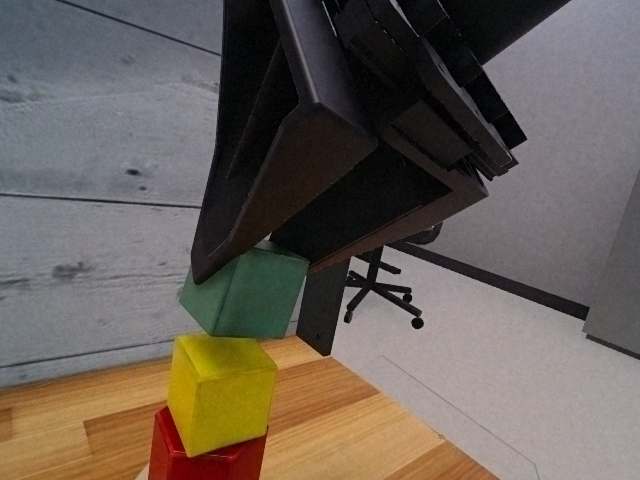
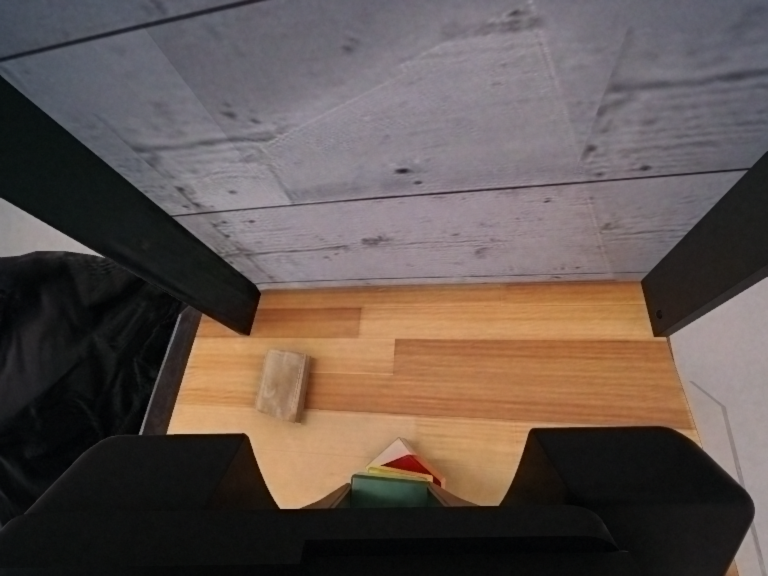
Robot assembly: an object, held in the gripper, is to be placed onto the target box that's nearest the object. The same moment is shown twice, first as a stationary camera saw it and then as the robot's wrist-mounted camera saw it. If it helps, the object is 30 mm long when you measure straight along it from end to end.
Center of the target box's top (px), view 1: (226, 350)
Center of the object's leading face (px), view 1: (230, 321)
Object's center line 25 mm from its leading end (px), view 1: (252, 255)
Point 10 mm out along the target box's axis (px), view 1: (230, 324)
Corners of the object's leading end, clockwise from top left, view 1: (177, 302), (245, 309), (284, 341), (209, 338)
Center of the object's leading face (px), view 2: (387, 512)
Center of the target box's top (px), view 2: (392, 508)
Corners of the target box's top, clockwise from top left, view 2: (368, 466), (428, 479), (420, 555), (356, 539)
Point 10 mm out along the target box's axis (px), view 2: (388, 511)
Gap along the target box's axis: 11 mm
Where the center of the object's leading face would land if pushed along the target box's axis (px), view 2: (392, 509)
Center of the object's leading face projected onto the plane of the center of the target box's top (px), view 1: (226, 350)
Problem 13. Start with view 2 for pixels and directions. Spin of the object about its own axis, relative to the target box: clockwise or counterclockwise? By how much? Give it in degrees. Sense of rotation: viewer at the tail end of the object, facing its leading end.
Counterclockwise, 5°
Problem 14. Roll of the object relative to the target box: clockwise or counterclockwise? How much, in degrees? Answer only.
Counterclockwise, 5°
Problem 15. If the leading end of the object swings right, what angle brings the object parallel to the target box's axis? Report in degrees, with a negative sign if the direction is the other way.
12
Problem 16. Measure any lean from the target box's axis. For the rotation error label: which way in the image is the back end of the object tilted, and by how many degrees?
Right, 12°
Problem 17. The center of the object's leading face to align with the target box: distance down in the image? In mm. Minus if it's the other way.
0
